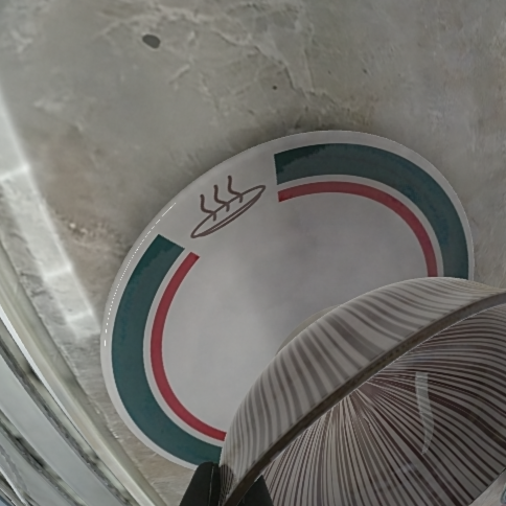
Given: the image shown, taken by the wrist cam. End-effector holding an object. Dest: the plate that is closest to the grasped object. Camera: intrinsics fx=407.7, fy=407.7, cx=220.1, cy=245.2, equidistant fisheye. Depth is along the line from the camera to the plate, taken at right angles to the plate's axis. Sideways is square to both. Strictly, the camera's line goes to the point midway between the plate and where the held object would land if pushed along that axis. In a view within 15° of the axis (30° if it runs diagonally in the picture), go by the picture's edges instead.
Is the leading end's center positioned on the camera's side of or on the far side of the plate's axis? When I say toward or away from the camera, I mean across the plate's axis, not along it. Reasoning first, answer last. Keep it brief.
Leading end at (331, 360), plate at (318, 348)
Gap along the axis ≈ 22.7 mm
Pushed straight in, it lands at (306, 326)
Its miss has a component of 24.3 px towards the camera
Scale that way ≈ 1.72 px/mm
Offset = 24.3 / 1.72 = 14.1 mm
So: camera's side
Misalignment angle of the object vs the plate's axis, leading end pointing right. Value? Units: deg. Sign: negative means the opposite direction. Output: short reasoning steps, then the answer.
Leading end at (331, 360)
50 mm back along its center line: (407, 460)
If it were straight, that would be at (404, 462)
The difference has a component of 3.5 px right
At about 3.62 px/mm, that's 3.5 / 3.62 = 1.0 mm
Its back end leans asin(1.0 / 50) = 1° that way, so its leading end points left
So: -1
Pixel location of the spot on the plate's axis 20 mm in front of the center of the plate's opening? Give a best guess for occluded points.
(339, 377)
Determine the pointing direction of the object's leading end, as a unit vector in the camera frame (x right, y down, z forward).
[-0.23, -0.36, 0.90]
